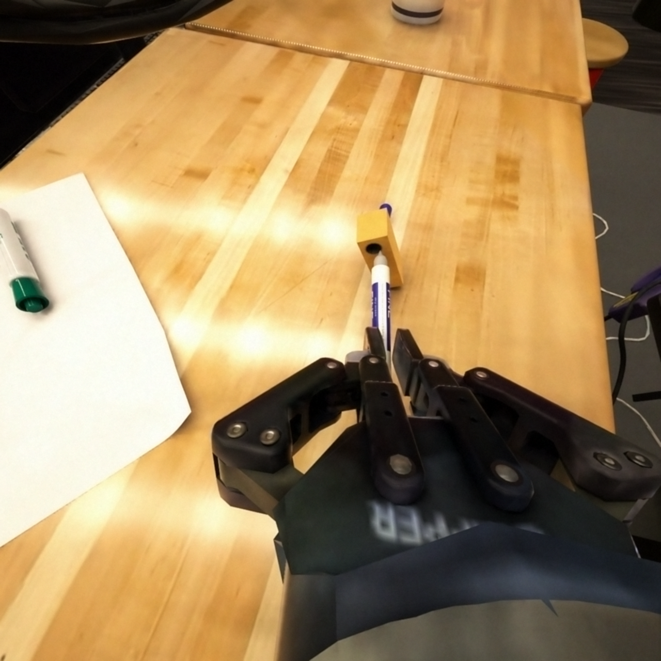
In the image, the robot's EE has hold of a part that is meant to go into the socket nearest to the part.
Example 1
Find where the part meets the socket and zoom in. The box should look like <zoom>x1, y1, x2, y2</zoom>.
<zoom>320, 210, 420, 310</zoom>
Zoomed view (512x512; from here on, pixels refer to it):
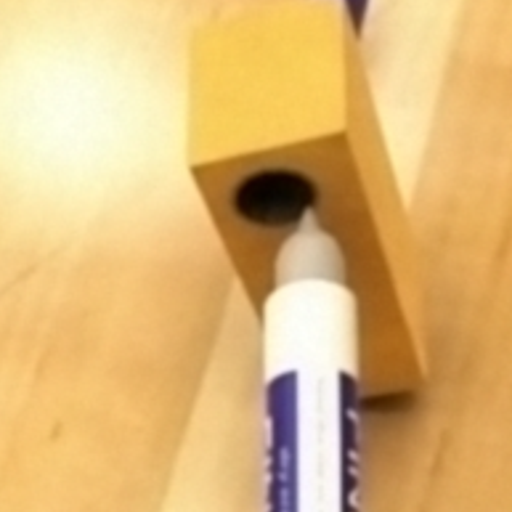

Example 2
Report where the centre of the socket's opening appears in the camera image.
(274, 198)

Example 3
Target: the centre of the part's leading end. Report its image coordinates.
(308, 208)

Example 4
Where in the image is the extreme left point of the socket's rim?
(234, 200)

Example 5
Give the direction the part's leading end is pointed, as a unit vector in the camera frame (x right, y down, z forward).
[0.04, -0.95, 0.32]

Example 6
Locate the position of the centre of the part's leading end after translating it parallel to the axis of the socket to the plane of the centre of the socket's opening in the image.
(308, 198)

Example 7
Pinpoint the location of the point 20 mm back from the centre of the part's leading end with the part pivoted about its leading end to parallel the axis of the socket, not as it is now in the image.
(310, 331)

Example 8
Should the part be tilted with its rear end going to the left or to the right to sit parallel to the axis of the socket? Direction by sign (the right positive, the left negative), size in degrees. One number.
0

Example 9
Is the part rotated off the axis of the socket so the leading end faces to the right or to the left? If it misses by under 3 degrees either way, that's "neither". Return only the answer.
neither

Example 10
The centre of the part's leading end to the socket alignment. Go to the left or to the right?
left

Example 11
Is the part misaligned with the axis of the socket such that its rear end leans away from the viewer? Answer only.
yes

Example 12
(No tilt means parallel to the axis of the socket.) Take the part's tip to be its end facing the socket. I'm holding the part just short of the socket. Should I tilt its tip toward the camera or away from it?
Away from the camera.

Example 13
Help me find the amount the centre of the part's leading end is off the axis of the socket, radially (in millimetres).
4.5
